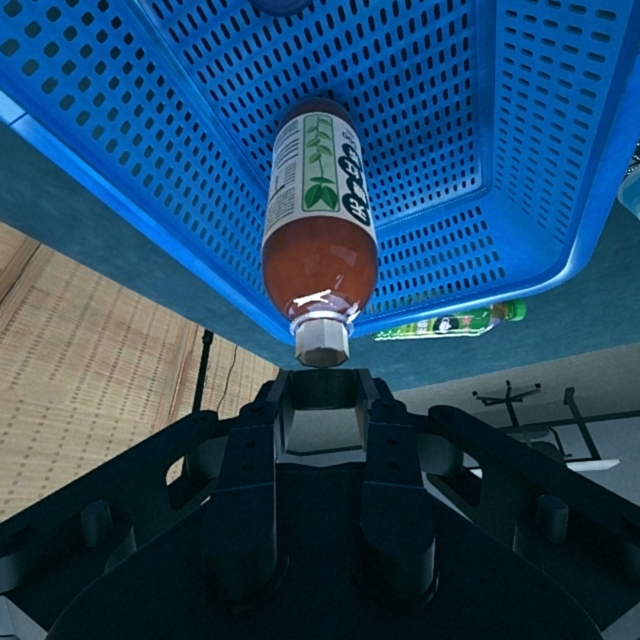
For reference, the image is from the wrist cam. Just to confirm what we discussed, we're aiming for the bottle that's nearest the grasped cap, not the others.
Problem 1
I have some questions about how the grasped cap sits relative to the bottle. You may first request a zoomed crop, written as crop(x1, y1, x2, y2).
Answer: crop(270, 320, 380, 430)
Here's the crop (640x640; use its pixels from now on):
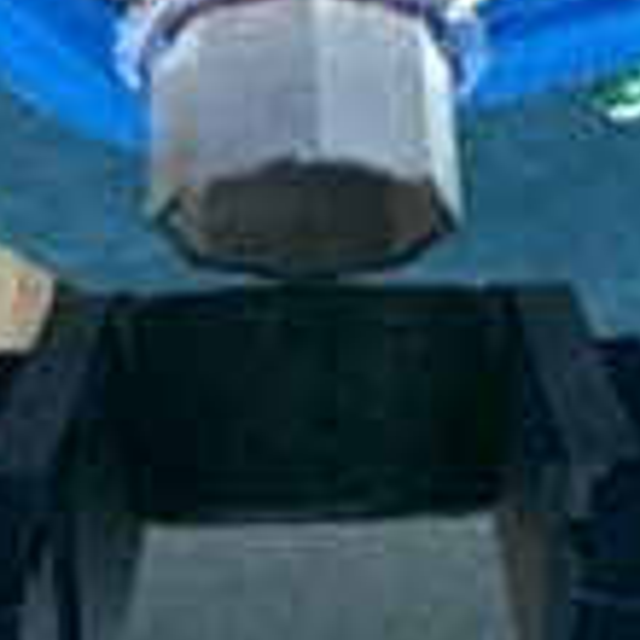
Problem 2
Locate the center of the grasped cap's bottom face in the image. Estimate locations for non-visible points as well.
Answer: (308, 299)
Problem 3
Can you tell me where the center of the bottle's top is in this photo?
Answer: (305, 223)
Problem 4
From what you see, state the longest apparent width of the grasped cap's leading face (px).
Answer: 379 px
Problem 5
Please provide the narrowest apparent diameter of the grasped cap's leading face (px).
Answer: 34 px
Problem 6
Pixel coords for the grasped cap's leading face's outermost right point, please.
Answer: (497, 293)
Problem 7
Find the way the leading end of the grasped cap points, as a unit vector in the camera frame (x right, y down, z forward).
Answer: [-0.03, -0.97, 0.25]
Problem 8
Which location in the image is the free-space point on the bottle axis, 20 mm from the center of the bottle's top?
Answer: (312, 467)
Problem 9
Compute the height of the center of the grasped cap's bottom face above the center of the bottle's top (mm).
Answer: 5 mm
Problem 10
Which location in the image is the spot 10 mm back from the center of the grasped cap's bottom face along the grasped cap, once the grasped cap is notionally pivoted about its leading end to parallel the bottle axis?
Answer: (312, 420)
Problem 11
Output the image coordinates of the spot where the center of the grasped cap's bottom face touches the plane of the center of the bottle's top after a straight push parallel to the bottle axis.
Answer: (307, 239)
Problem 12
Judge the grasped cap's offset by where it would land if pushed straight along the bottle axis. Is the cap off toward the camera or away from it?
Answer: away
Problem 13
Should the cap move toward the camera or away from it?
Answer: toward
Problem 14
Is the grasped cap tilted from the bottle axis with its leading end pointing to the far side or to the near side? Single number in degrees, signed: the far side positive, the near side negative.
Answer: -17
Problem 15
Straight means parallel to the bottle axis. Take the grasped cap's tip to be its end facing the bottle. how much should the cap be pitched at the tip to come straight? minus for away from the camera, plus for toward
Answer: -17°
